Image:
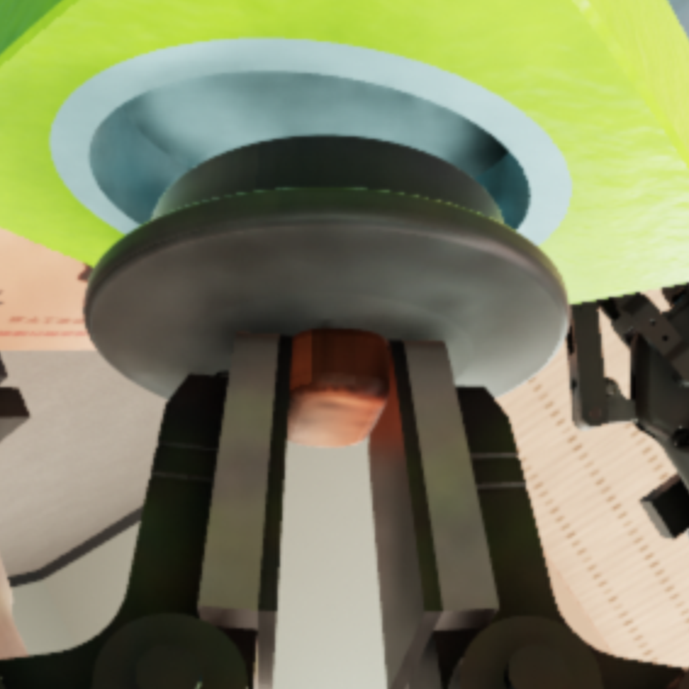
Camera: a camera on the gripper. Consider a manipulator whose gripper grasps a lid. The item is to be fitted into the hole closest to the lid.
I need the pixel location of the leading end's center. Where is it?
(327, 249)

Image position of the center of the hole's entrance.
(306, 201)

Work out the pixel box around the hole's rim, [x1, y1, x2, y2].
[88, 72, 530, 278]

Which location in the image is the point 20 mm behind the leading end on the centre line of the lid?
(325, 384)

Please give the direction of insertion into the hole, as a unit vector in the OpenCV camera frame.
[0.09, -0.90, 0.42]

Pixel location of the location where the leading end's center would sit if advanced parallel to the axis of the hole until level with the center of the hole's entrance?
(331, 203)

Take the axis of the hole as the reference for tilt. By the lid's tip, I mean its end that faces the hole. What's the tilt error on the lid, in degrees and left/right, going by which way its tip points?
4° left

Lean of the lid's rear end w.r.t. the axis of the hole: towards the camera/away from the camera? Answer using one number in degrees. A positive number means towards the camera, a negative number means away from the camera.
10
